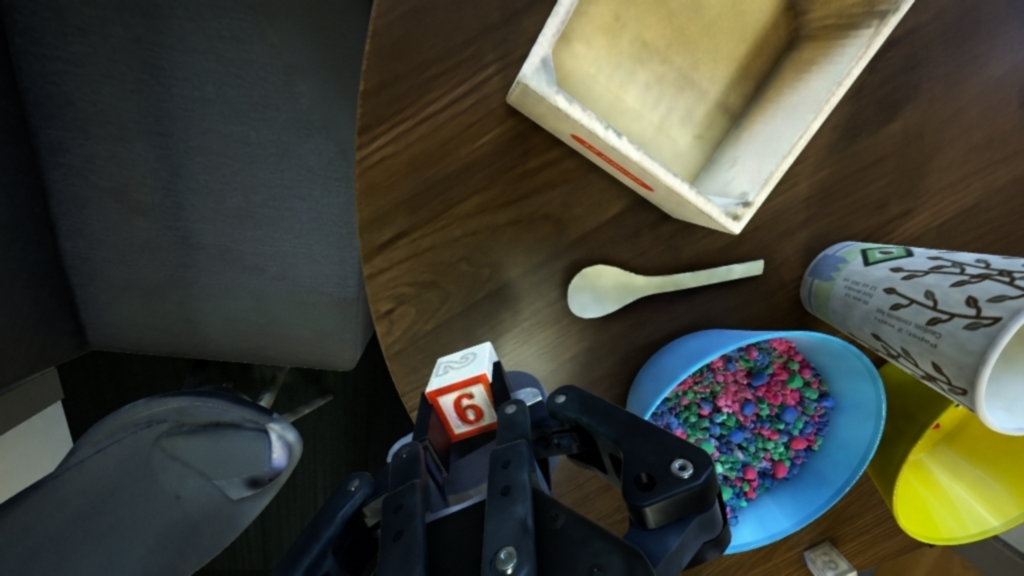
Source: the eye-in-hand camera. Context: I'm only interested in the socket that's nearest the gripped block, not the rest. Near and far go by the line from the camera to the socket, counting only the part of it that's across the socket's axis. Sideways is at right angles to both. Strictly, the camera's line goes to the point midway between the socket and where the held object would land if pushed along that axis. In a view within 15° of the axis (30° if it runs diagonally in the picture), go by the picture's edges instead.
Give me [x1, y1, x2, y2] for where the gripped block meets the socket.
[420, 350, 580, 510]
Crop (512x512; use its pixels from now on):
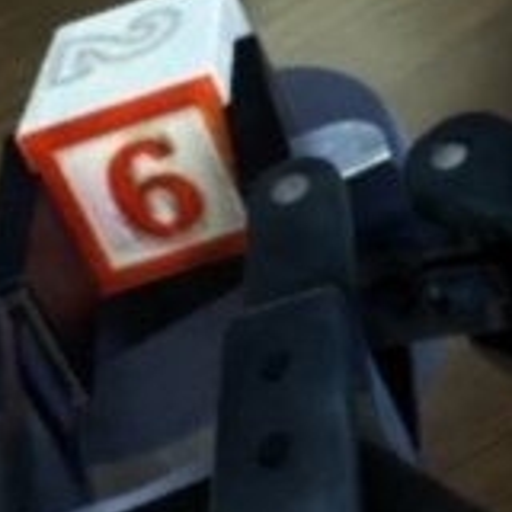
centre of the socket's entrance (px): [188, 233]
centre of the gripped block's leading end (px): [201, 202]
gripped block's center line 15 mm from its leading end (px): [165, 125]
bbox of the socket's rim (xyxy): [93, 118, 294, 369]
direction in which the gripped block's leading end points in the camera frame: [0.35, 0.89, 0.30]
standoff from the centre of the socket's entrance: 4.4 mm
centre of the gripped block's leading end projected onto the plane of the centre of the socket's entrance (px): [216, 222]
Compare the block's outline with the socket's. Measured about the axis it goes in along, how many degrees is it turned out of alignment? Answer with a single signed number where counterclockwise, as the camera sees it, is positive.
-7 degrees
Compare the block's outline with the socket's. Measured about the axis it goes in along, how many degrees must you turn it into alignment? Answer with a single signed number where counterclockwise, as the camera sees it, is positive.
+7 degrees
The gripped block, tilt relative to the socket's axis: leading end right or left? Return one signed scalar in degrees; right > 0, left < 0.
-10
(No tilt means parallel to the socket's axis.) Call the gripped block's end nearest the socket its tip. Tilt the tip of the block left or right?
Right
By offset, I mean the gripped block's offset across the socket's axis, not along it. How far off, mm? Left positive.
-4.5 mm
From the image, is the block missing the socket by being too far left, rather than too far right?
No
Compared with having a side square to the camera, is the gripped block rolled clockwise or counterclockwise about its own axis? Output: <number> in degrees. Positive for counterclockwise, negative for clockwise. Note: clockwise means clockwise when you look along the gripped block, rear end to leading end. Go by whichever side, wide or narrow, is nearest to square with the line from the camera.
-20
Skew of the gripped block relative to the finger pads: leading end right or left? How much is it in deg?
0°
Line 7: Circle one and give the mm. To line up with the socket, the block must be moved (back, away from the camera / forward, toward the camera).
Back, away from the camera, 2.6 mm
